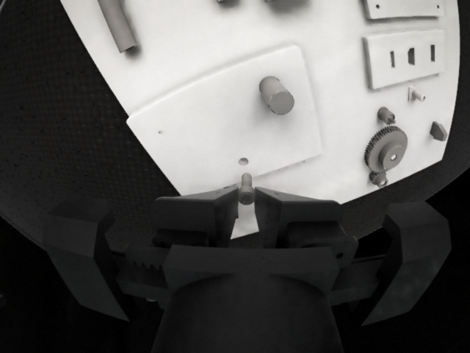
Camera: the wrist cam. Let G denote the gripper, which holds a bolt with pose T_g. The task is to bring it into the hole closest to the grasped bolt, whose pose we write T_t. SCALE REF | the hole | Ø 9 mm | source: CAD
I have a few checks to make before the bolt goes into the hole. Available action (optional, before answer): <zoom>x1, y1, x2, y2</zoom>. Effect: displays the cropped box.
<zoom>190, 120, 290, 220</zoom>
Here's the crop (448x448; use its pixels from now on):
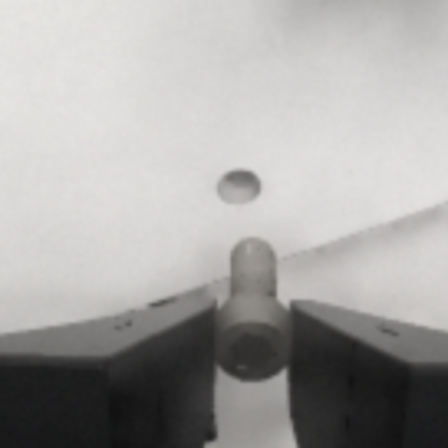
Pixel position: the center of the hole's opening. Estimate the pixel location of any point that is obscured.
(239,188)
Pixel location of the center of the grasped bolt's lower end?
(253,255)
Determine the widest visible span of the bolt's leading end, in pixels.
45
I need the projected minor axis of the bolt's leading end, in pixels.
37
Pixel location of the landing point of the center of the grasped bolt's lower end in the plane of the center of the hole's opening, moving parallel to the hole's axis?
(241,181)
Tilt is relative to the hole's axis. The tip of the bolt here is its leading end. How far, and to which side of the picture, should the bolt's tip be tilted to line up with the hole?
5° to the left
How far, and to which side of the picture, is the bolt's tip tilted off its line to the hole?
5° to the right
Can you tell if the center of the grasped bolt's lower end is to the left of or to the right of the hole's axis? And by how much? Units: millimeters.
0.7 mm right
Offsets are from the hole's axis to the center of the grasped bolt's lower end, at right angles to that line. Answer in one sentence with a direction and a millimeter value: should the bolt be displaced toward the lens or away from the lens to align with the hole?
It should be displaced 1.8 mm away from the lens.
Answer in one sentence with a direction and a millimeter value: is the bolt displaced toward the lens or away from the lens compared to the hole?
It is displaced 1.8 mm toward the lens.
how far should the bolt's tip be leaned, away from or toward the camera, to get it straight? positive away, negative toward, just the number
-8°
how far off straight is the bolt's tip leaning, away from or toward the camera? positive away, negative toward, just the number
+8°
